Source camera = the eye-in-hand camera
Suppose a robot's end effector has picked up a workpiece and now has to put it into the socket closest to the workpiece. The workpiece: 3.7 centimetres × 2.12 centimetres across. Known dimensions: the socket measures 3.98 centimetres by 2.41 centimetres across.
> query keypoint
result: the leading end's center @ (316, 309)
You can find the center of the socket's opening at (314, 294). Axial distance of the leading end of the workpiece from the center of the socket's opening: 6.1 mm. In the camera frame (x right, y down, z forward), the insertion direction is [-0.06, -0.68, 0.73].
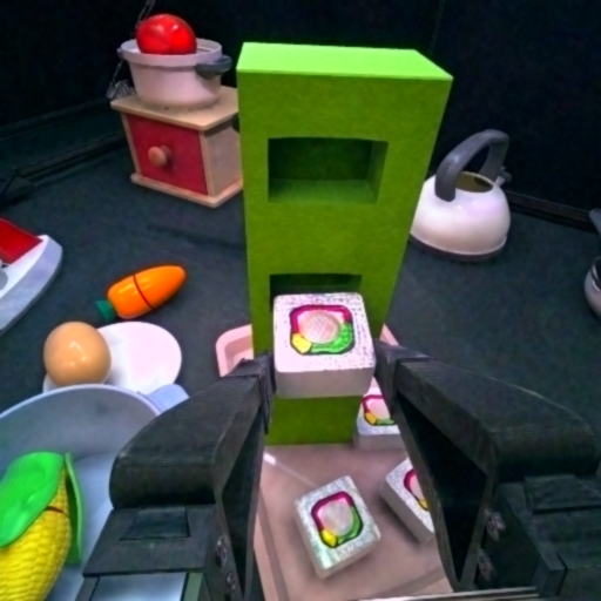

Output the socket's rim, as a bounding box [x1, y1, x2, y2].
[269, 273, 362, 313]

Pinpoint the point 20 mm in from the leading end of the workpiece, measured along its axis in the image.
(320, 346)

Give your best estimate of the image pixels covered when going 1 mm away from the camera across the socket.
1.7

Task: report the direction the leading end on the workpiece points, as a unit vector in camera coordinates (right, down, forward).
[-0.06, -0.74, 0.67]

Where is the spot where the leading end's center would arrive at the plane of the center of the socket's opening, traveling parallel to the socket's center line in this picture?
(315, 299)

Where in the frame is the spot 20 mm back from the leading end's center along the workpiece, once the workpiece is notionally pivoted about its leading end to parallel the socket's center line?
(320, 343)

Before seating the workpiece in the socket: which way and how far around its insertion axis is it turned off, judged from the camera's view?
counterclockwise 2.4°

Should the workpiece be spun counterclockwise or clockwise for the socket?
Clockwise

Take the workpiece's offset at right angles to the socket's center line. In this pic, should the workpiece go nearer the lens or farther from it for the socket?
Nearer

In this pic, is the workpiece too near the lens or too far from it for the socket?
Too far

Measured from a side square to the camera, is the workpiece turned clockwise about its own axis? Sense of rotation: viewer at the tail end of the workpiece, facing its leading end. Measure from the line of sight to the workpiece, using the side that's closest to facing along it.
yes

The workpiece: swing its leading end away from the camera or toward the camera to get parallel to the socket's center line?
away
